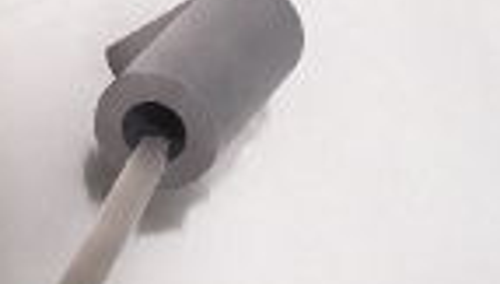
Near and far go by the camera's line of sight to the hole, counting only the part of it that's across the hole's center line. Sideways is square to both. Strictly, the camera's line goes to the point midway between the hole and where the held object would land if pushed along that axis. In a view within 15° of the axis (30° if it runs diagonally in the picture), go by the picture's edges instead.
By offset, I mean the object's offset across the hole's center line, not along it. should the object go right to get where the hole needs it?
no
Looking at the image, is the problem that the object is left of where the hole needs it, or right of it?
It's right of it.
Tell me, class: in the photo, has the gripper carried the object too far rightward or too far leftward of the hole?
It has carried it too far rightward.
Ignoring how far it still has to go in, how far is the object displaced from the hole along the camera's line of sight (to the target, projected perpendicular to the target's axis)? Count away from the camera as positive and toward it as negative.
-2 mm
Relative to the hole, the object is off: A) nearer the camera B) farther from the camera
A
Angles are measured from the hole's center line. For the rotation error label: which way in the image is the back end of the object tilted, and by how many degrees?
Right, 6.2°
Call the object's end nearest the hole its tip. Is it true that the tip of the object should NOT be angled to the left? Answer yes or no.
yes
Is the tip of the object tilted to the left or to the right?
The tip is tilted to the left.
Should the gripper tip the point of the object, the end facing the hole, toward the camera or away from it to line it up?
Toward the camera
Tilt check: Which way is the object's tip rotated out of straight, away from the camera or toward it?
The tip is rotated 8.2° away from the camera.
